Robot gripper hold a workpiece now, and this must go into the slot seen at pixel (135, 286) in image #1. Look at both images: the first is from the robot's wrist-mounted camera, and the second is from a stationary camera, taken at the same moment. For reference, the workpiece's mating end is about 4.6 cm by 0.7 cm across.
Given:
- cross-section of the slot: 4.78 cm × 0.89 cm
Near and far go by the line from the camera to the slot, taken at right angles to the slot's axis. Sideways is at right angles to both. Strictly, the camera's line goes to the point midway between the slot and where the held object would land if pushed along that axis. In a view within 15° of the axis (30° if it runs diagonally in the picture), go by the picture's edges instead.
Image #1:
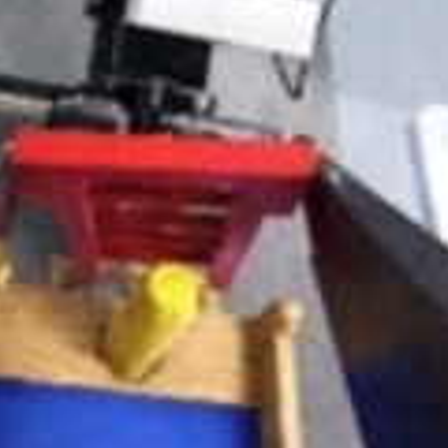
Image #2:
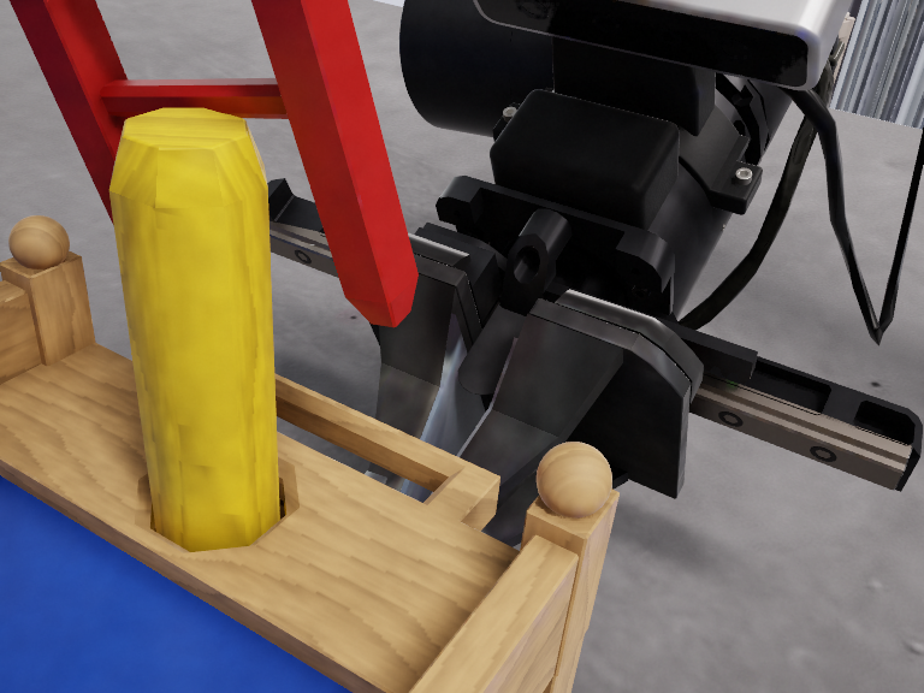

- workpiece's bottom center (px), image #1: (153, 280)
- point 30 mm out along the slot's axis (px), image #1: (156, 250)
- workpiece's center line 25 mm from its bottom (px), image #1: (155, 259)
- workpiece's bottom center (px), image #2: (275, 301)
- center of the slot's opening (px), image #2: (312, 422)
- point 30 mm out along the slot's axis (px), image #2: (310, 254)
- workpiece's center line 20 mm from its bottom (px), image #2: (226, 167)
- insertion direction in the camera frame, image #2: [-0.08, 0.84, 0.54]
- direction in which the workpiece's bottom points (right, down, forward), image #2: [0.19, 0.81, 0.55]
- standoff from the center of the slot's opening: 26.3 mm
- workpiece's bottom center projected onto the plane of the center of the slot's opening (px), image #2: (281, 449)
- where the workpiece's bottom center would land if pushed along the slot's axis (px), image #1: (134, 310)
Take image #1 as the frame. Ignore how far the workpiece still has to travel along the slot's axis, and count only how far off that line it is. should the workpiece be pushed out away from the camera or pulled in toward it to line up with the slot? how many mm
pushed out away from the camera, 7.1 mm
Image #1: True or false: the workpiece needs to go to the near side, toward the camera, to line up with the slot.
False
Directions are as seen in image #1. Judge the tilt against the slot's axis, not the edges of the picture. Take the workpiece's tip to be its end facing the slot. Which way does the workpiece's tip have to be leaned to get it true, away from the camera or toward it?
Toward
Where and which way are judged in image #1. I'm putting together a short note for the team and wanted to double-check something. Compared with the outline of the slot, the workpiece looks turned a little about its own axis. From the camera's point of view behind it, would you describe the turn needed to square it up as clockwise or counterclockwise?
Clockwise
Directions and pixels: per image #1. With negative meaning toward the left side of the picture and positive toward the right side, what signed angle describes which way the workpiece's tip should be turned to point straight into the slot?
-7°
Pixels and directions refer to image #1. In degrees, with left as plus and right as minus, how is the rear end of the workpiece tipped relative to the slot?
+7°
